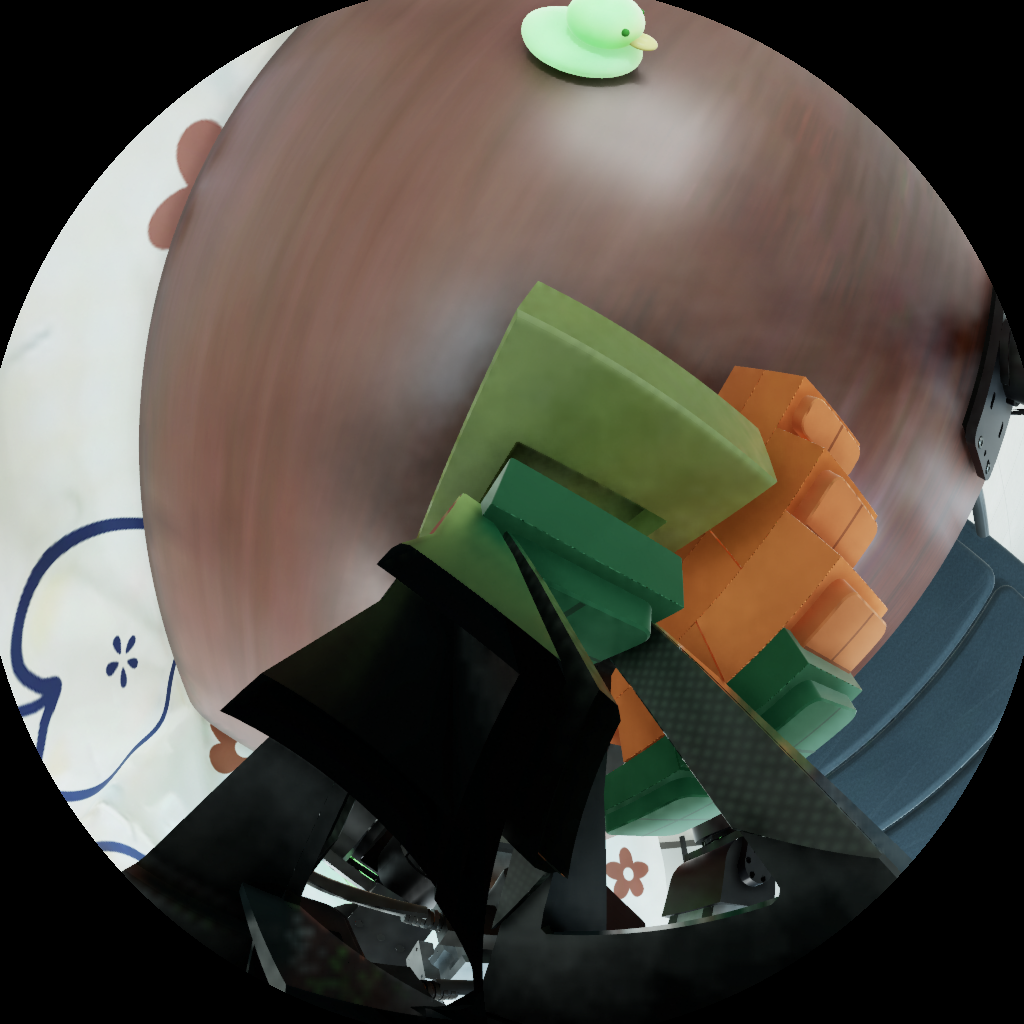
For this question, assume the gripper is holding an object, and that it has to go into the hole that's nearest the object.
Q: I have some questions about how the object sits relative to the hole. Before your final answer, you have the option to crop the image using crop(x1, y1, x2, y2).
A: crop(330, 240, 810, 720)
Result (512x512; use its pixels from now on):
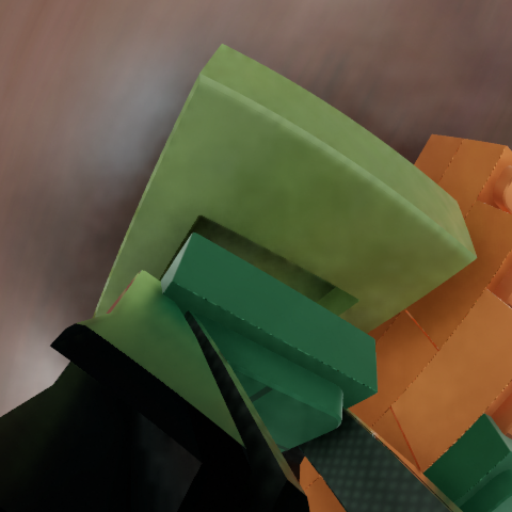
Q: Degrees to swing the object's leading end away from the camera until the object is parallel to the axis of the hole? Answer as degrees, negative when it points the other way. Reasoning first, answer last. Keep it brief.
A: If it were straight, the object would be seen about 59° from end-on
It's seen about 53° from end-on
Its tail end leans 59 - 53 = 6° toward the camera, so its leading end points away from the camera
Final answer: -6
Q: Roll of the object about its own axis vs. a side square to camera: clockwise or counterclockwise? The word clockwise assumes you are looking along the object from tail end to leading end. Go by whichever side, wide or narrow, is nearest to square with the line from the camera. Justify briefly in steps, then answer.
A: Across its leading end, its midline runs from (149, 297) to (310, 381)
Square to the camera, that would run from (143, 321) to (329, 363)
So it's rolled about 23° clockwise
Final answer: Clockwise
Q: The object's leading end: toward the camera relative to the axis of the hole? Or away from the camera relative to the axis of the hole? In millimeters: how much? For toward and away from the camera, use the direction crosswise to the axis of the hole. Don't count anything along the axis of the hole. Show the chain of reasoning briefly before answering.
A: Leading end at (236, 343), hole at (240, 305)
Gap along the axis ≈ 15.7 mm
Pushed straight in, it lands at (250, 272)
Its miss has a component of 35.1 px toward the camera
Scale that way ≈ 3.22 px/mm
Offset = 35.1 / 3.22 = 10.9 mm
Final answer: Toward, 10.9 mm
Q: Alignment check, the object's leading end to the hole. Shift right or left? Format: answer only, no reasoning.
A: Left
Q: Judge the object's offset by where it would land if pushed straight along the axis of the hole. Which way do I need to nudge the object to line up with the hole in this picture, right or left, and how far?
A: Left, 0.6 mm
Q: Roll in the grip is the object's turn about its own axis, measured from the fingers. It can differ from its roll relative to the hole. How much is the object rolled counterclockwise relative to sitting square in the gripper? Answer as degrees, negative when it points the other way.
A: 9
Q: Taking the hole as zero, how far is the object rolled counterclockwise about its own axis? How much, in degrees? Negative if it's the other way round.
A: -1
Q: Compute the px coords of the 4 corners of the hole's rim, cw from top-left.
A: (199, 214), (360, 300), (266, 365), (140, 309)
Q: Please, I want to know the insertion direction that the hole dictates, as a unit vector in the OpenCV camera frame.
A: [0.24, -0.76, 0.60]
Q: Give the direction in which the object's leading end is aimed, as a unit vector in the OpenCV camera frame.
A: [0.25, -0.69, 0.68]
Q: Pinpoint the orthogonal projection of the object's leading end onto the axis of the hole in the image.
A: (225, 372)
